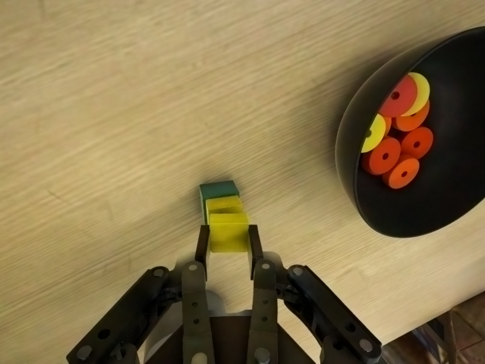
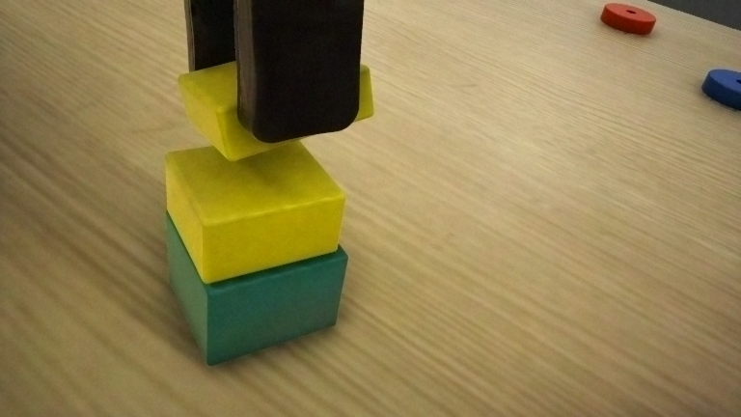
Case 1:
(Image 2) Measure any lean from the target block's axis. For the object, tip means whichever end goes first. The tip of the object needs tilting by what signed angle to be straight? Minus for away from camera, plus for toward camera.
-7.5°
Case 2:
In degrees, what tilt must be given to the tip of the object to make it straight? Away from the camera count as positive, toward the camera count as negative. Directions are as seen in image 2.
+7.5°
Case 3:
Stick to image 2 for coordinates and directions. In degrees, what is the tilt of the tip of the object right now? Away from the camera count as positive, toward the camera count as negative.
-7.5°
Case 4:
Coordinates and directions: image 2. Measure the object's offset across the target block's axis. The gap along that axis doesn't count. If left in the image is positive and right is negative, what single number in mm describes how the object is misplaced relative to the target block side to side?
-4.3 mm
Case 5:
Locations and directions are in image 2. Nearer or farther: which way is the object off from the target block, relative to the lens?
Farther
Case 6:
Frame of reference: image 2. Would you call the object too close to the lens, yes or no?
No
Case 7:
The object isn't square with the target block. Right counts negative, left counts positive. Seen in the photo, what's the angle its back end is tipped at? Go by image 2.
14.5°
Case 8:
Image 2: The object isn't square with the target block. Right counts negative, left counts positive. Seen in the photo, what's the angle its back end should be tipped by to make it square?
-14.5°
